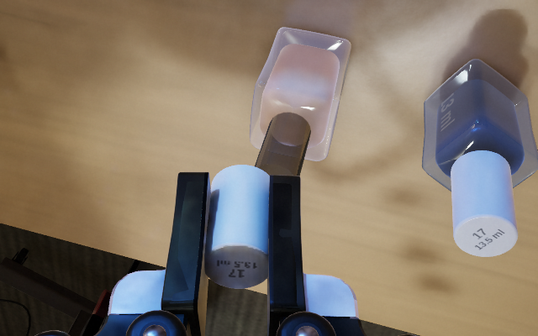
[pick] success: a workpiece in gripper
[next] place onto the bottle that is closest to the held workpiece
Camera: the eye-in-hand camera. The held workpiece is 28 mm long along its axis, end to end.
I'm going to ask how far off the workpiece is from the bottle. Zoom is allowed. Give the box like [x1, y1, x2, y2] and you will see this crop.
[100, 90, 330, 320]
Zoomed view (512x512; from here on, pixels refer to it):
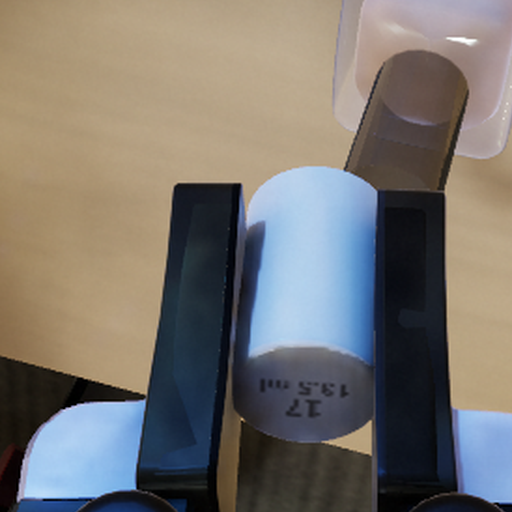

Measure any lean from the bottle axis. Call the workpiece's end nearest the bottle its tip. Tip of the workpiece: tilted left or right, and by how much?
Left by 10°

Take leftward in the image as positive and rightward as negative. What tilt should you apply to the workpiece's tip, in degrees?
-10°

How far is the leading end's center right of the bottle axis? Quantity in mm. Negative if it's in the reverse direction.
-7.4

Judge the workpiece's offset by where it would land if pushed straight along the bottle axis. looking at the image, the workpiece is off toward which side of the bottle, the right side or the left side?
the left side

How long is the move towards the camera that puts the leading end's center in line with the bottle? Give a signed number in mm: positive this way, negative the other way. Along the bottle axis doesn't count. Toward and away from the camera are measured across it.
-1.6
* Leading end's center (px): (318, 220)
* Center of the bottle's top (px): (386, 205)
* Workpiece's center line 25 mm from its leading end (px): (305, 377)
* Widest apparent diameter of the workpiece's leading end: 143 px
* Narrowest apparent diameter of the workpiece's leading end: 105 px
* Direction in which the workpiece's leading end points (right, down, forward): [0.02, -0.65, 0.76]
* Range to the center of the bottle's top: 17.1 cm
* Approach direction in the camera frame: [0.21, -0.63, 0.74]

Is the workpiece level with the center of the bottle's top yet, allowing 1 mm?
No
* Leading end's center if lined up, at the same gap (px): (373, 248)
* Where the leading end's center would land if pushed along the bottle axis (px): (333, 177)
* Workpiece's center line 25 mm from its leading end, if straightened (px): (262, 374)
